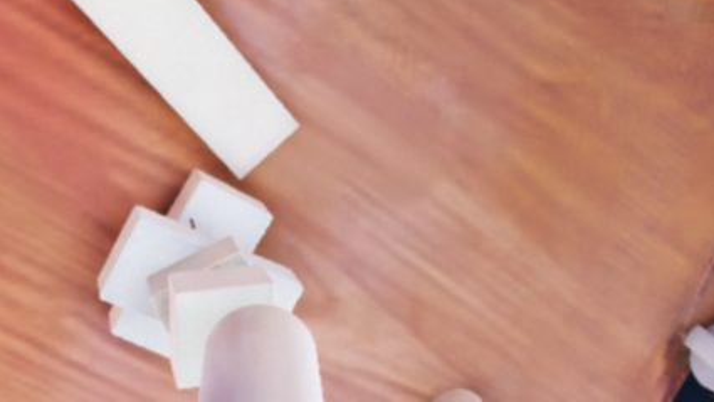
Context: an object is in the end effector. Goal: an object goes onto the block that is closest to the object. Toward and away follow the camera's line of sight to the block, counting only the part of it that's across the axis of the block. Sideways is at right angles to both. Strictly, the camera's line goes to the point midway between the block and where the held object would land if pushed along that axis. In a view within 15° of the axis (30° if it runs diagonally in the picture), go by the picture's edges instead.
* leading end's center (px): [260, 354]
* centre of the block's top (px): [226, 336]
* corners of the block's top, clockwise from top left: [174, 293], [275, 282], [275, 376], [176, 390]
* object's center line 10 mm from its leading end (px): [259, 375]
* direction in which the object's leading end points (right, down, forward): [0.00, -0.21, 0.98]
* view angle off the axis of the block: 30.4 degrees
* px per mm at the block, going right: 3.5
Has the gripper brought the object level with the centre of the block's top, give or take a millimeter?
no
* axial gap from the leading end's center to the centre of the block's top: 15.3 mm
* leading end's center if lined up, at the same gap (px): [237, 363]
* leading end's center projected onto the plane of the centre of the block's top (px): [247, 327]
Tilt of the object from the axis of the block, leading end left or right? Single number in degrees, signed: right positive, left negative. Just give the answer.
14.0
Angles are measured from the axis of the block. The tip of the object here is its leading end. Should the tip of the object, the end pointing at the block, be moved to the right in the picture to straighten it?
No
